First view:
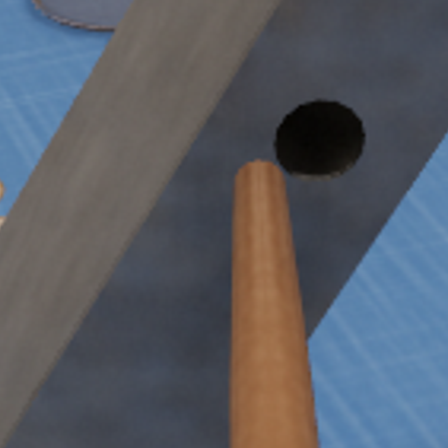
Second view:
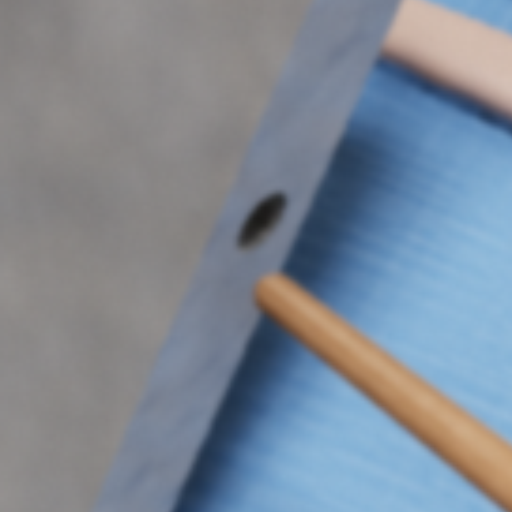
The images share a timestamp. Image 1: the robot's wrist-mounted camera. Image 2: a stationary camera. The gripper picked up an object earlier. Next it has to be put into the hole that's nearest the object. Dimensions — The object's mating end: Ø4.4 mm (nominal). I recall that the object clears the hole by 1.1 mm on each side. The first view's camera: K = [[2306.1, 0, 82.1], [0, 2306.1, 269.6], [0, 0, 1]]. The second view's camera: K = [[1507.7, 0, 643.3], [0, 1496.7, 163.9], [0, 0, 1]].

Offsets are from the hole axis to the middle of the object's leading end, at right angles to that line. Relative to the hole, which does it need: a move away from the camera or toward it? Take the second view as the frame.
away

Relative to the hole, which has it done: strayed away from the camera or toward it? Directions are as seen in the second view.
toward

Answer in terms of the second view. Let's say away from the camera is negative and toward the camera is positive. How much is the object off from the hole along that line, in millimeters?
+2.2 mm

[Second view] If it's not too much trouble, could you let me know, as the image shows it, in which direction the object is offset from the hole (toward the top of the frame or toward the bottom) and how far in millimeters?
Toward the bottom of the frame, 4.7 mm

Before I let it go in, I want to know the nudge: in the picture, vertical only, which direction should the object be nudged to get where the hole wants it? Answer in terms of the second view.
Up

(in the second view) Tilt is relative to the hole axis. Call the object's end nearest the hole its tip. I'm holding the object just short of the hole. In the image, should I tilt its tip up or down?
Down

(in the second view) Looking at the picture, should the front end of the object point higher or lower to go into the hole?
lower

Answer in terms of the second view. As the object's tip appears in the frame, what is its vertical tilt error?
Tip tilted up

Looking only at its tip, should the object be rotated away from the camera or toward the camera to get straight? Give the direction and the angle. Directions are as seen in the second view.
Toward the camera, 8.3°

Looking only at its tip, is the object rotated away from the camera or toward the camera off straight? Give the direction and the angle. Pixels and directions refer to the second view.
Away from the camera, 8.3°

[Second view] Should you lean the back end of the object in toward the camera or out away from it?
away
